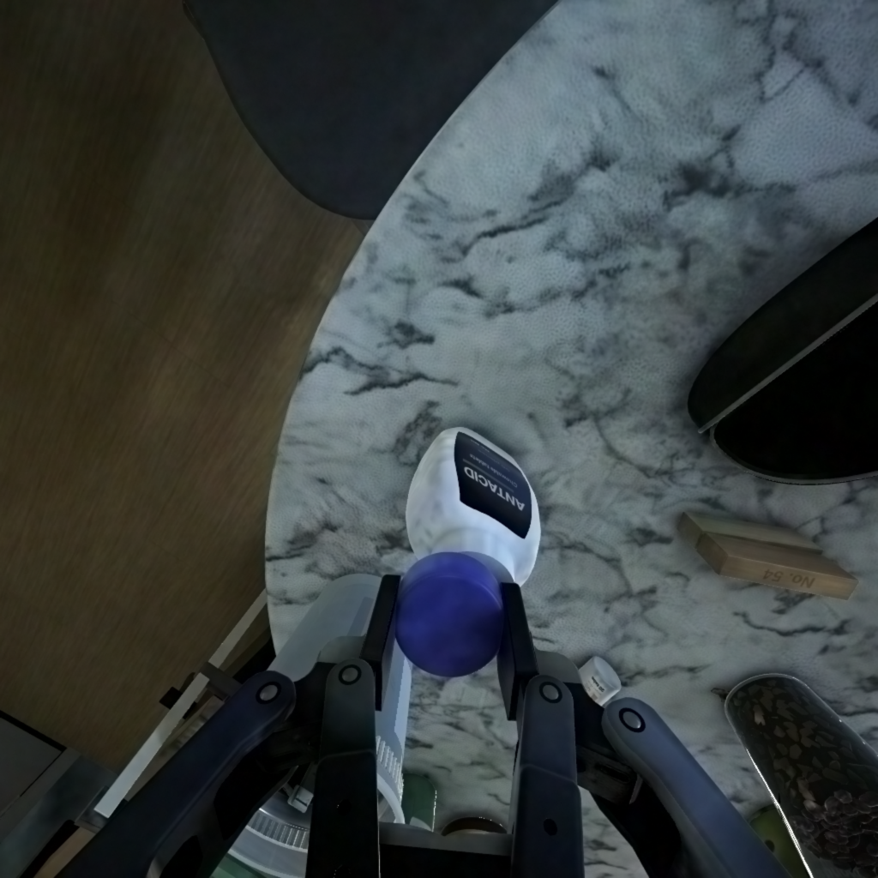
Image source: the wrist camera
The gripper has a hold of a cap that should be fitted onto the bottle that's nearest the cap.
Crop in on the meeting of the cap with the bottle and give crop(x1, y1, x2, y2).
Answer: crop(330, 510, 540, 720)
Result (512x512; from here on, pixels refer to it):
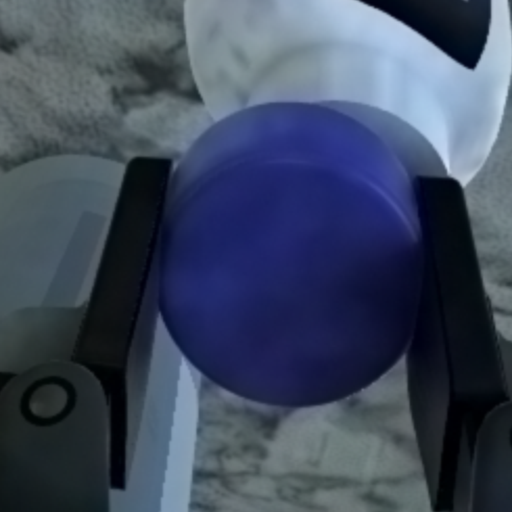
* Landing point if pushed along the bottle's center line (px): x=293, y=202
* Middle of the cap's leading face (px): x=291, y=222
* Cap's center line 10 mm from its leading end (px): x=290, y=262
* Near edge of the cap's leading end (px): x=298, y=100

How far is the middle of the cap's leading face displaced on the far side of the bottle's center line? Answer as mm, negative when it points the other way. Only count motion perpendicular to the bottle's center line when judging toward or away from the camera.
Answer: 2
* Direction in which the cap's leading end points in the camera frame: [0.04, -0.14, 0.99]
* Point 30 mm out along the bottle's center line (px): x=333, y=361

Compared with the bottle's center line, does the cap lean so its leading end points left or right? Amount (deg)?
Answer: 3.2° left

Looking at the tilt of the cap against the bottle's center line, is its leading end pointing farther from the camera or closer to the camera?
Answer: Farther

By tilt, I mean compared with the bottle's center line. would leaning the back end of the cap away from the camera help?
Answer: yes
